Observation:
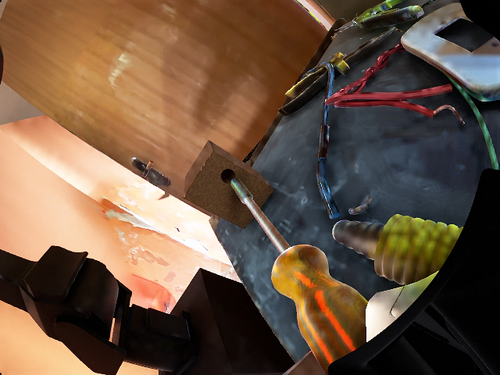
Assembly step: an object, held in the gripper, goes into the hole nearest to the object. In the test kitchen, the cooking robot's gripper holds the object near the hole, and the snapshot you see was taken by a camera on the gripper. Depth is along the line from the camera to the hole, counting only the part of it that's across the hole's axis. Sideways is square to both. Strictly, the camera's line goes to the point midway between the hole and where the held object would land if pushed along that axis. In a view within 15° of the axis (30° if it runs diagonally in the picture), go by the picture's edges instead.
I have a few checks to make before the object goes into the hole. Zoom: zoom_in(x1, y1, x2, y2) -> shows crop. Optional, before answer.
zoom_in(180, 110, 280, 210)
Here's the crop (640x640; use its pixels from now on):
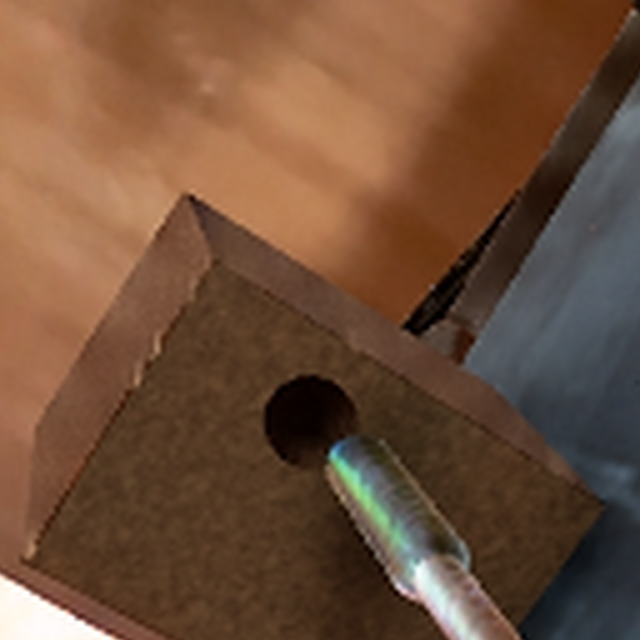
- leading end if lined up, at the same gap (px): (311, 424)
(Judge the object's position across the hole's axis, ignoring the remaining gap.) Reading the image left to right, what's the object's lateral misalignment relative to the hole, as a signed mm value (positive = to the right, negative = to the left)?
+3.0 mm
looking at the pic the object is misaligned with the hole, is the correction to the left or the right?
to the left
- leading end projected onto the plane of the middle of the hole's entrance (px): (358, 463)
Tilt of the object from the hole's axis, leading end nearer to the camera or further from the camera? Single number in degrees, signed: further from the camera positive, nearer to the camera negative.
-3
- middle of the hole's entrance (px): (311, 423)
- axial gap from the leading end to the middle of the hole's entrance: 0.5 mm
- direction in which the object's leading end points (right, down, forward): [-0.31, -0.38, 0.87]
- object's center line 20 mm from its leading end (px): (403, 527)
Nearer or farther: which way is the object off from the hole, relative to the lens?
Farther
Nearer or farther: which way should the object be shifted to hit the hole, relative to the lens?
Nearer
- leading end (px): (359, 464)
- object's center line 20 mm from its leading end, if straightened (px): (392, 524)
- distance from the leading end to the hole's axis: 8.5 mm
